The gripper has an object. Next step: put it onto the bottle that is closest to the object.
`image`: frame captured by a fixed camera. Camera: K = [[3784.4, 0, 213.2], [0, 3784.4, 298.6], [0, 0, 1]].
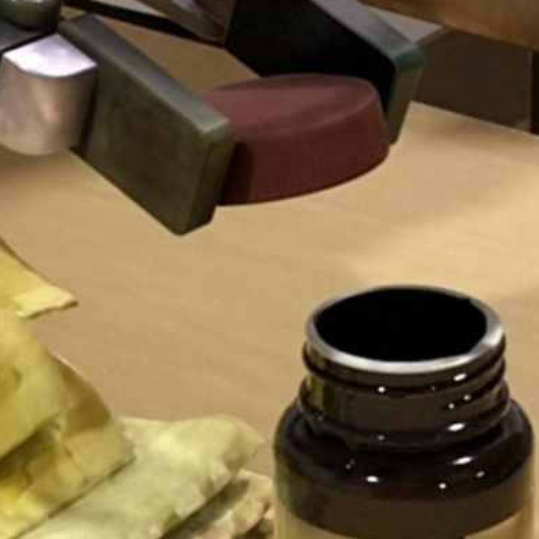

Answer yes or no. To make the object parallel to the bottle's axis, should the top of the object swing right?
yes
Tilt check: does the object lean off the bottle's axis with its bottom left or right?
right
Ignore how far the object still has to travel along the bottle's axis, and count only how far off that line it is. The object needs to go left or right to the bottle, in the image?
Right
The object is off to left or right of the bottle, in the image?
Left
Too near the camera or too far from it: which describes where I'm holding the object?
Too near the camera.
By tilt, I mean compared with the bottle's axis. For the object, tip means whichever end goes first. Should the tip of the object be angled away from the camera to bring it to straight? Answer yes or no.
yes
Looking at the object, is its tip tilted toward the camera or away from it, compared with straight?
toward
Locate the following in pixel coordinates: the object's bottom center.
(269, 167)
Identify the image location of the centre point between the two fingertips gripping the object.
(313, 148)
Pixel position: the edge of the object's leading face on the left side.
(148, 185)
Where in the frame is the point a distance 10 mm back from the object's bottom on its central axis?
(260, 111)
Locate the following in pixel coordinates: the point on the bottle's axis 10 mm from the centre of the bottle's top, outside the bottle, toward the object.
(403, 273)
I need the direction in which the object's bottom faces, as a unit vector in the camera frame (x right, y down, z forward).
[0.16, 0.94, 0.30]
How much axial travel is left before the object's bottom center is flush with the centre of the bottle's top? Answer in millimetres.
35 mm
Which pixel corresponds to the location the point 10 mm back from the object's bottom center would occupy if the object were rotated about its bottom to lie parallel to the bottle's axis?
(268, 113)
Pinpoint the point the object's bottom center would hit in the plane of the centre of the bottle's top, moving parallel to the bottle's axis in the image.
(272, 351)
